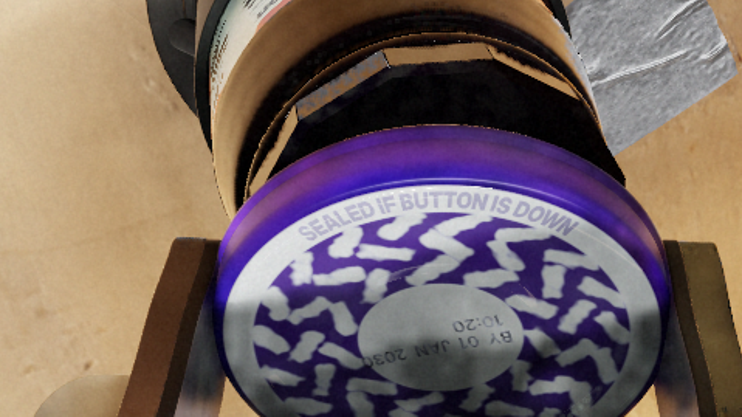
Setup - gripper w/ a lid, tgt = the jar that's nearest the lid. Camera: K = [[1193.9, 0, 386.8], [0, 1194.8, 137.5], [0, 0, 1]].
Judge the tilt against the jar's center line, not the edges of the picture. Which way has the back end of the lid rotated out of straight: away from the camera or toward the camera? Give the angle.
Away from the camera, 13°
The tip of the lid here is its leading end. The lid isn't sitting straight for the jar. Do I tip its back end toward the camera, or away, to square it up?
Toward
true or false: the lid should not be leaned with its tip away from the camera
false
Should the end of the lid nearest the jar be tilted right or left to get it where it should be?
left
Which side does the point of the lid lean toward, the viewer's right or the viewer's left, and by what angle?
The viewer's right, 14°
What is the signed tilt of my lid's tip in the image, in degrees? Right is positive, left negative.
14°
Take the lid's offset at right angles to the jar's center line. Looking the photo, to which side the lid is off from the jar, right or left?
Left
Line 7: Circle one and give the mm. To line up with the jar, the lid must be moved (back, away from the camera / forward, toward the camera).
Forward, toward the camera, 2.4 mm
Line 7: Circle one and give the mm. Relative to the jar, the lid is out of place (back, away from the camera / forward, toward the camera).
Back, away from the camera, 2.4 mm
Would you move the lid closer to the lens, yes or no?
Yes
